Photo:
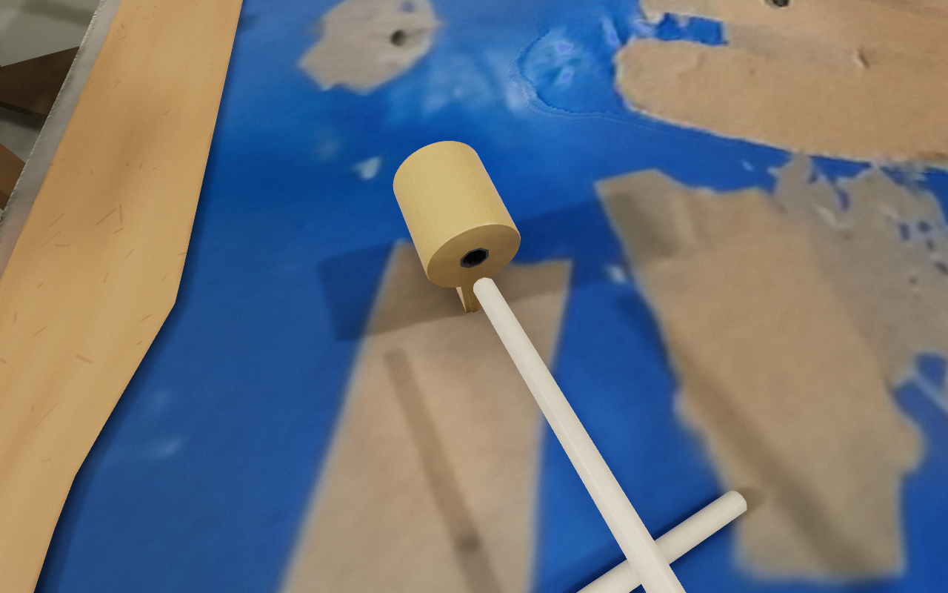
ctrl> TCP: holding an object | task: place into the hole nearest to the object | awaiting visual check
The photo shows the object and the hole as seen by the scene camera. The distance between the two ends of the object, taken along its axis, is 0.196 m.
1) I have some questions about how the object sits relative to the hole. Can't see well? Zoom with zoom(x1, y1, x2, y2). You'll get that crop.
zoom(390, 180, 560, 350)
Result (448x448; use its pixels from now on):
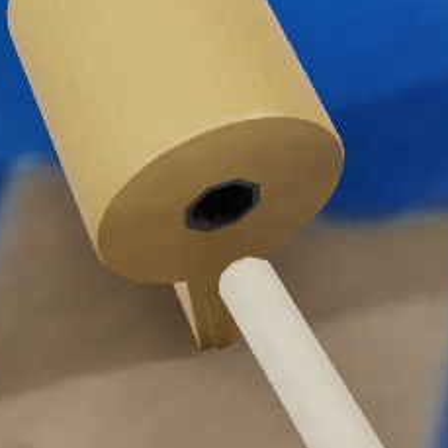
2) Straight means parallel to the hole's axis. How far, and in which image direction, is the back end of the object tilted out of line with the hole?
6° to the right
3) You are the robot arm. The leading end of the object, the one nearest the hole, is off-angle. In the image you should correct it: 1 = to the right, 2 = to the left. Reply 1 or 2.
1
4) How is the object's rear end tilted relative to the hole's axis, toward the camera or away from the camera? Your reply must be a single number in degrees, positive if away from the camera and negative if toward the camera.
-1
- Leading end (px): (239, 270)
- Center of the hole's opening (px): (222, 206)
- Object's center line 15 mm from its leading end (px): (302, 375)
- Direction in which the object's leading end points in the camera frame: [-0.44, -0.77, 0.47]
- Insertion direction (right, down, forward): [-0.36, -0.82, 0.45]
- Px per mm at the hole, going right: 8.5
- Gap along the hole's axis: 0.96 cm
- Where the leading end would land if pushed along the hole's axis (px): (209, 204)
